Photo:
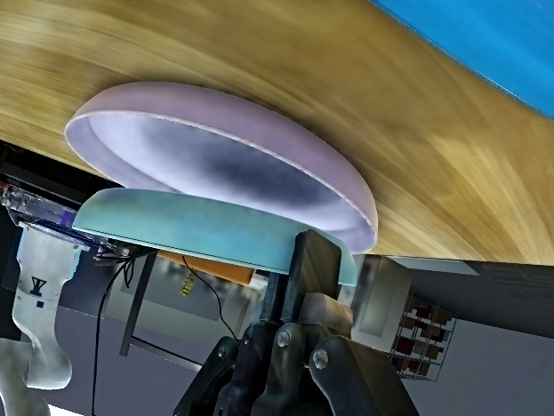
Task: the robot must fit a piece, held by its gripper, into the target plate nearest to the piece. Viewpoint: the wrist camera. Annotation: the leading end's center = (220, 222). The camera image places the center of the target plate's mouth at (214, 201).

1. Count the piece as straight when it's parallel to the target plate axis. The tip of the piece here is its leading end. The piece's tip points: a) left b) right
a
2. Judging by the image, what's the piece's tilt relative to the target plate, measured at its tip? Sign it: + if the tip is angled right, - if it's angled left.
-8°
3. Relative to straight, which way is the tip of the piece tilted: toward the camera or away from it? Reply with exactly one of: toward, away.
toward
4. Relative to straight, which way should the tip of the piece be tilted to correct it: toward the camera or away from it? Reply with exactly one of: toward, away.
away
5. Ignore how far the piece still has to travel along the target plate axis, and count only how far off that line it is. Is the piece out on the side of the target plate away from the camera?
No
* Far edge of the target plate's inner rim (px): (208, 222)
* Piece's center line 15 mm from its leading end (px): (216, 244)
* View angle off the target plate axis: 78°
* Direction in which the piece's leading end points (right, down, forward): [0.20, -0.98, 0.03]
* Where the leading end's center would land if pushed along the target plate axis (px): (229, 198)
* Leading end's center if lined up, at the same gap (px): (206, 223)
